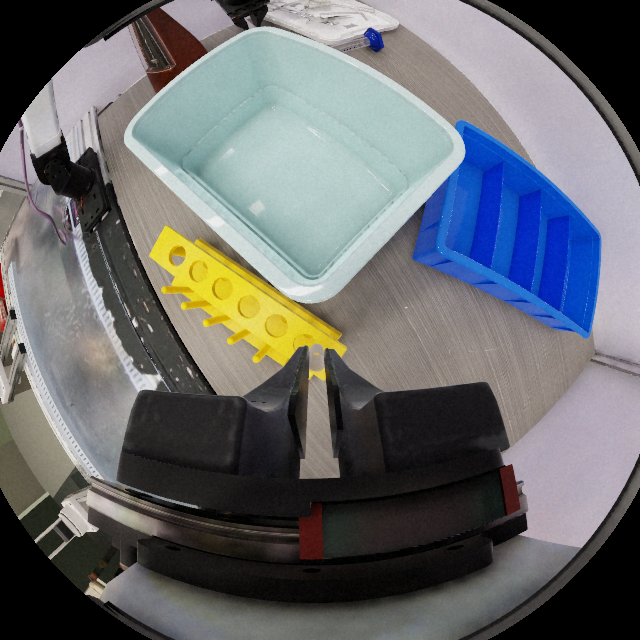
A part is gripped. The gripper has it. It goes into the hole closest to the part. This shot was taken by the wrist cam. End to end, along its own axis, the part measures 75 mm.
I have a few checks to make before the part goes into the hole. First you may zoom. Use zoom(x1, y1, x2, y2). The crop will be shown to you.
zoom(270, 300, 370, 400)
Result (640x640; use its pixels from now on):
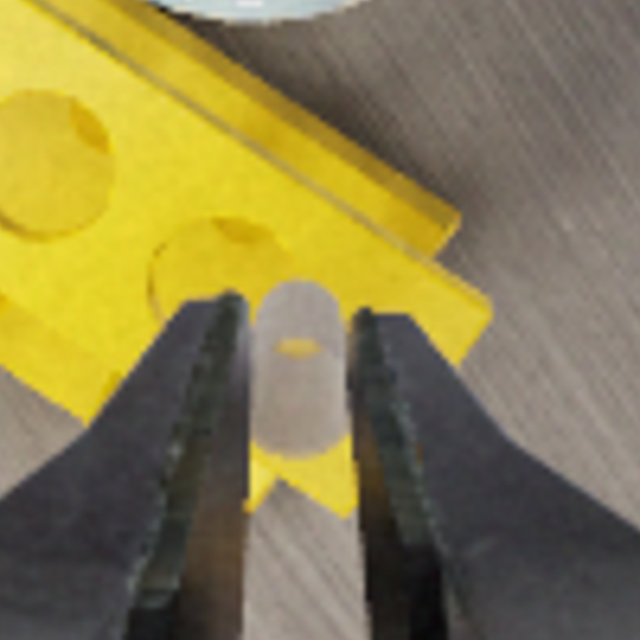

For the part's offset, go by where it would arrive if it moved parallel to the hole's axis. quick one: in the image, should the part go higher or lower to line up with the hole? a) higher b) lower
a

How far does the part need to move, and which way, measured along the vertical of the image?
2 mm toward the top

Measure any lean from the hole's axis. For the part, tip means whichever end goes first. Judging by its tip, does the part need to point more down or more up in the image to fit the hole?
up

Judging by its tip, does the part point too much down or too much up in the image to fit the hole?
down

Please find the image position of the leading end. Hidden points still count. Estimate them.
(299, 317)

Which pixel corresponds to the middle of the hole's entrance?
(223, 289)

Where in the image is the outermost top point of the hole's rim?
(223, 215)

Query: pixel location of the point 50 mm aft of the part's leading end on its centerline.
(297, 362)

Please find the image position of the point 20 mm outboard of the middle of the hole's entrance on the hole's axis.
(214, 321)

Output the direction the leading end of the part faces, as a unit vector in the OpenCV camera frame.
[-0.01, 0.02, 1.00]

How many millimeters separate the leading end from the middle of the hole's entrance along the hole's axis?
Hard to tell when looking along the axis: about 0 to 22 mm. A side view would settle it.

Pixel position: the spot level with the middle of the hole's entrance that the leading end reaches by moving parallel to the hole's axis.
(300, 302)

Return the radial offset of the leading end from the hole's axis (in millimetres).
11 mm
